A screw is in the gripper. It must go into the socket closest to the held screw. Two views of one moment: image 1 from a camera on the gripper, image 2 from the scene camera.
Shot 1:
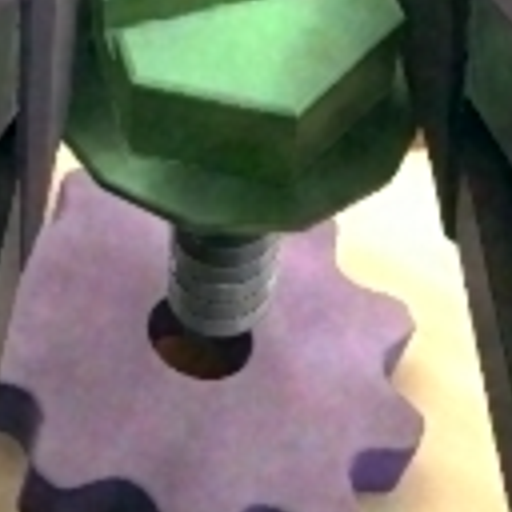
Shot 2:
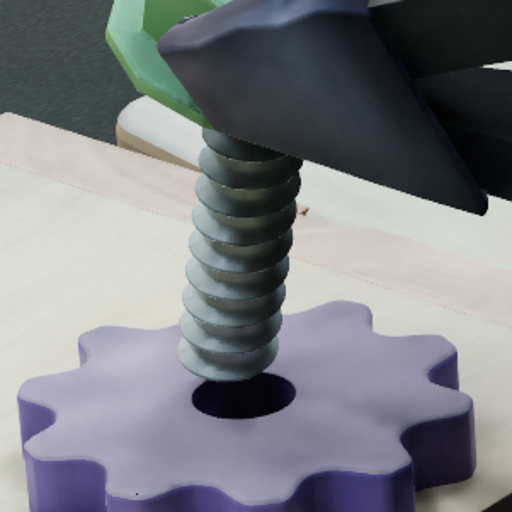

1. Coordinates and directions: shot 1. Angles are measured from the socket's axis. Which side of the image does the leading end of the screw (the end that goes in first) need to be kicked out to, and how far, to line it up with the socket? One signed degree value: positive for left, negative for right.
8°

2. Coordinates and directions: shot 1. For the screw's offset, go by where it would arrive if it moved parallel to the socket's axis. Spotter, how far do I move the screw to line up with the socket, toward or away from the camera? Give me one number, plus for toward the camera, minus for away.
+2.5 mm

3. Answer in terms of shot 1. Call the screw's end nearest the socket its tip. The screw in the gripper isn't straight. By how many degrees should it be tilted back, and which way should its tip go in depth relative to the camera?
15°, tip toward the camera
